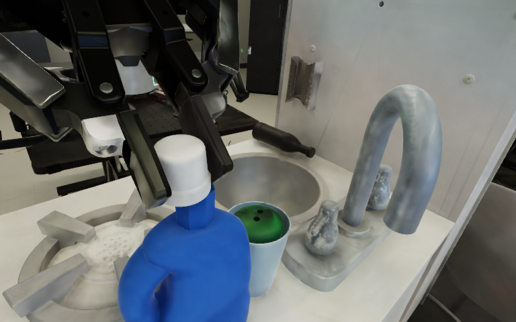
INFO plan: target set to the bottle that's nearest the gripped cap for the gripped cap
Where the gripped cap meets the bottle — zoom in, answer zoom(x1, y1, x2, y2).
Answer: zoom(130, 130, 240, 240)
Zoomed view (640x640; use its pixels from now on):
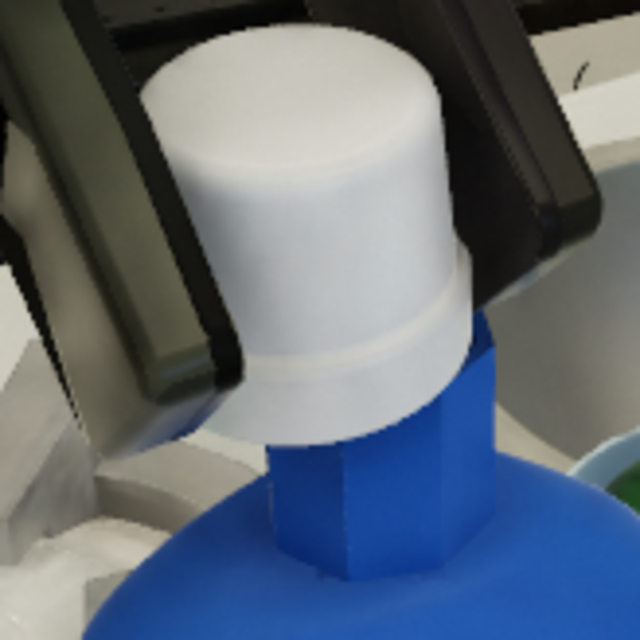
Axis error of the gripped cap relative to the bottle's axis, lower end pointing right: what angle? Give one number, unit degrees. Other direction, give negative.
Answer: 1.5
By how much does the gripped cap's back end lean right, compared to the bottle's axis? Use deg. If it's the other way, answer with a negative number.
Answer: -1.5
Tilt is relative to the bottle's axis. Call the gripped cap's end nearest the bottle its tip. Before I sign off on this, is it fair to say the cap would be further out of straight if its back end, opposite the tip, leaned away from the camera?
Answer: No
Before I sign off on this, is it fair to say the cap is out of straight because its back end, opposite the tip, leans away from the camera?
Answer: No
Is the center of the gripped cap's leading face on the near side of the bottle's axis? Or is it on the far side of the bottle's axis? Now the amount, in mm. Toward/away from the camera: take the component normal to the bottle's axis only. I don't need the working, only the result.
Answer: near side, 4.8 mm
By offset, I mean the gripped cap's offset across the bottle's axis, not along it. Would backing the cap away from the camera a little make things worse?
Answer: No
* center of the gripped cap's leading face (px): (311, 335)
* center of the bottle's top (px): (374, 331)
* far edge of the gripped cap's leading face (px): (308, 238)
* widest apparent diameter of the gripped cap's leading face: 329 px
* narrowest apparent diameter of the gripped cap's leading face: 208 px
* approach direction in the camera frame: [-0.08, 0.87, 0.48]
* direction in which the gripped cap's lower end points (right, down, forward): [-0.08, 0.81, 0.58]
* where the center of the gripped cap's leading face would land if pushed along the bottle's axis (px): (313, 369)
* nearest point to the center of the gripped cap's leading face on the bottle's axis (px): (373, 298)
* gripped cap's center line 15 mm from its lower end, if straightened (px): (301, 171)
